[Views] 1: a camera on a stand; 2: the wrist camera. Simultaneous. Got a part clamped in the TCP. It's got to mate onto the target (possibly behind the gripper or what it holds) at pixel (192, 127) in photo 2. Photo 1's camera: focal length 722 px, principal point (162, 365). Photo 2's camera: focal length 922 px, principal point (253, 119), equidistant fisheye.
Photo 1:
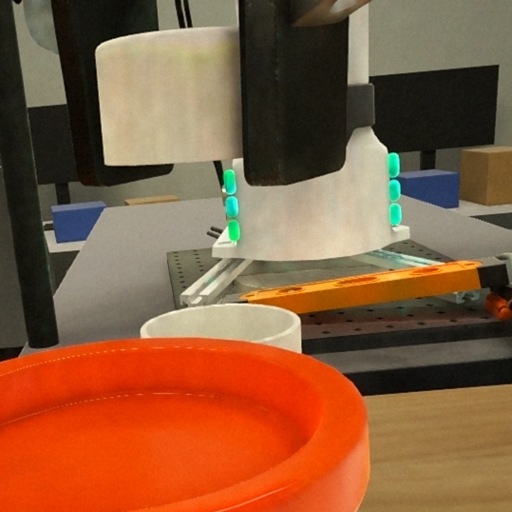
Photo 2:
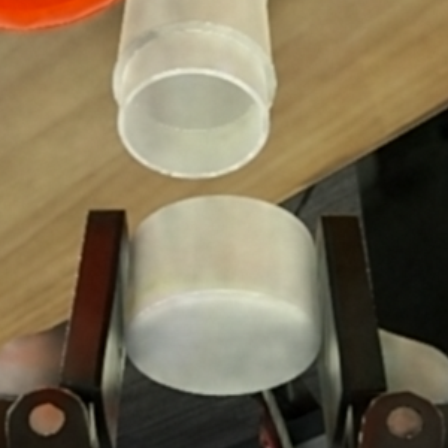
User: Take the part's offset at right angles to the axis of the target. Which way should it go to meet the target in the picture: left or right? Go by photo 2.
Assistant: Left
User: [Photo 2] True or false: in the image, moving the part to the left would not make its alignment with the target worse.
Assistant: True
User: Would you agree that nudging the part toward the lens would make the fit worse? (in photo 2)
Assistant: No
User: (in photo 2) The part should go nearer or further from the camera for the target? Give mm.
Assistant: Nearer, 3.0 mm.
